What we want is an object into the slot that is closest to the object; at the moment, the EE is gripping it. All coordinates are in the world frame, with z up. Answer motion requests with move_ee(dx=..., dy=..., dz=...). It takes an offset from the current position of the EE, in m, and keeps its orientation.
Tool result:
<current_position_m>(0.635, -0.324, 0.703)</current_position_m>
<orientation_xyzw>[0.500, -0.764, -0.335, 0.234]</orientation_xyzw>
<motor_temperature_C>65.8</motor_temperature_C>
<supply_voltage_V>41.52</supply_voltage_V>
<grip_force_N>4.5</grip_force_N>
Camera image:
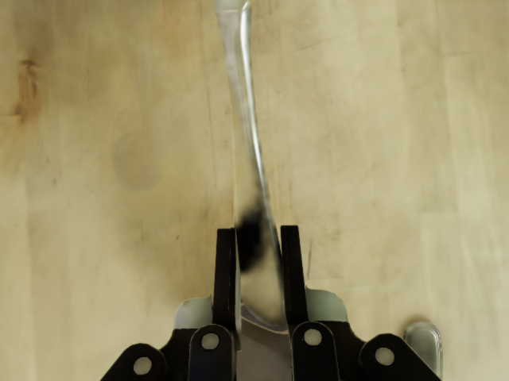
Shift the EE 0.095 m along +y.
move_ee(dx=0.000, dy=0.095, dz=0.000)
